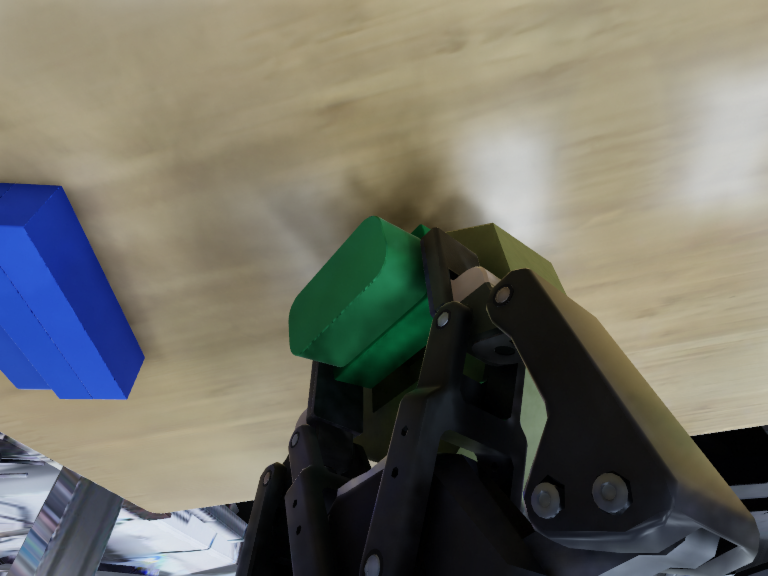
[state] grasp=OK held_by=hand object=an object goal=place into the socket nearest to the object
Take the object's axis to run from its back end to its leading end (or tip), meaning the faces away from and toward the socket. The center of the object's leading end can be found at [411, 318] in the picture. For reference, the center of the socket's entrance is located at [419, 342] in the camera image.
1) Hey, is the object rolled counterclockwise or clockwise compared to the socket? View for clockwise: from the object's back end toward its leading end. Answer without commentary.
counterclockwise
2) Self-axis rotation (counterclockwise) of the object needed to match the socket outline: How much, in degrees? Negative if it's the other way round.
-2
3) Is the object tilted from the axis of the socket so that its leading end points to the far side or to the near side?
far side
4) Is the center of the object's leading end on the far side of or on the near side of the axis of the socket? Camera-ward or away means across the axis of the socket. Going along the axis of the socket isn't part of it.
far side
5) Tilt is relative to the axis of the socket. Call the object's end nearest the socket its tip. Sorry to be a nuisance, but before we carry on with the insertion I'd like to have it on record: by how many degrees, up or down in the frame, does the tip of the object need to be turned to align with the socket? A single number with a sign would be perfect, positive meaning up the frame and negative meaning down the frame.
-4°
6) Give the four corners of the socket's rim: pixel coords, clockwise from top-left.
[371, 350], [468, 265], [486, 330], [372, 413]
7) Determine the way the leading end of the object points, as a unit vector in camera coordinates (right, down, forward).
[0.76, 0.31, 0.56]
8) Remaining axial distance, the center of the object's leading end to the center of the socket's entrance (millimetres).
5.5 mm
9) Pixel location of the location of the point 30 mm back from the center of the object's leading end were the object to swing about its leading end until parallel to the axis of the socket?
[350, 288]
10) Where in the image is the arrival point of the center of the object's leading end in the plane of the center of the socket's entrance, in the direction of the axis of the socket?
[421, 323]
